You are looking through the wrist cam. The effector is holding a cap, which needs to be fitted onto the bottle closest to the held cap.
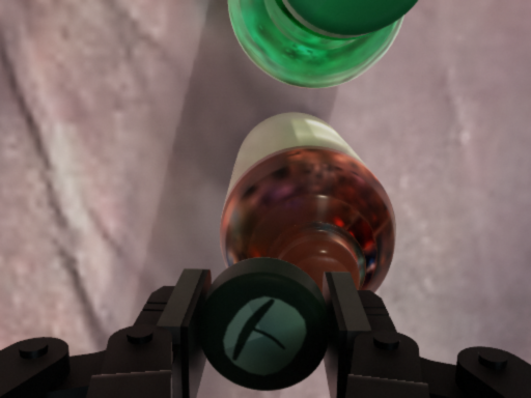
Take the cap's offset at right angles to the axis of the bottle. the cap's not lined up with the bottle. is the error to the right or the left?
to the left
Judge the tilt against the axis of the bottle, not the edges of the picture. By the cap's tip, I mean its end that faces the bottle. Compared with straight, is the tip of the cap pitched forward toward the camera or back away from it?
The tip is pitched back away from the camera.
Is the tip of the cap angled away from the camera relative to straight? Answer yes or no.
yes
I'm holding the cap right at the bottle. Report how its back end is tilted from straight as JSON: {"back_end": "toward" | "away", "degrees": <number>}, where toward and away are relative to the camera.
{"back_end": "toward", "degrees": 4}
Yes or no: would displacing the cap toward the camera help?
No
